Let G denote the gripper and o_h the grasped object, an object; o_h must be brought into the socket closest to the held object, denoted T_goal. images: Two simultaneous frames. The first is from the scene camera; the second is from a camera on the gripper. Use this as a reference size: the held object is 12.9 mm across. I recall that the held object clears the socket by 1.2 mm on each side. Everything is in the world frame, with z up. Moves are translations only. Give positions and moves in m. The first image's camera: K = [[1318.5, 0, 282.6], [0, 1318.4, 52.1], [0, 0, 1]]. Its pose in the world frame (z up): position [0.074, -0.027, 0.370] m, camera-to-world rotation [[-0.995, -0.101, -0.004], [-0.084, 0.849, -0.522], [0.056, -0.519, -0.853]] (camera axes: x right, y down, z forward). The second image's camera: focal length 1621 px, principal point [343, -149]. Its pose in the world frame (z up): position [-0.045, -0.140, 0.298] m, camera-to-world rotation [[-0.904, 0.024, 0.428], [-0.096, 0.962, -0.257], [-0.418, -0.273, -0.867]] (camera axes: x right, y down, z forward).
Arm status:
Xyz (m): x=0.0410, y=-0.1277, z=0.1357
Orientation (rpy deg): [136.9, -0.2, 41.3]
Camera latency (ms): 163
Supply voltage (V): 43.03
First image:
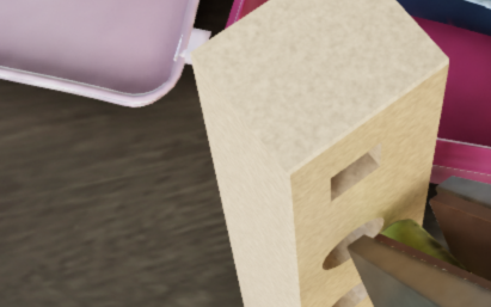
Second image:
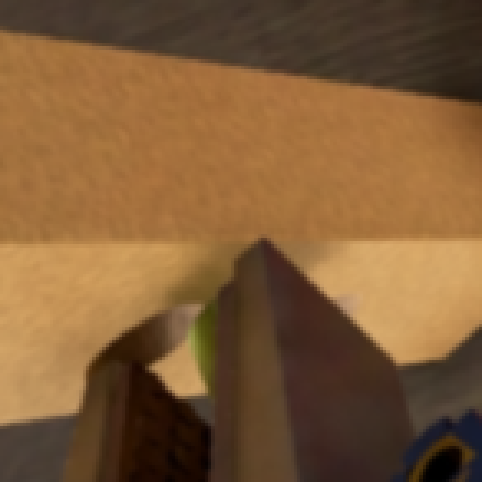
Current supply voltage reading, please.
43.03 V
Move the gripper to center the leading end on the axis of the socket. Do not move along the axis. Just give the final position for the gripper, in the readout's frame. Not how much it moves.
x=0.0476, y=-0.1219, z=0.1420
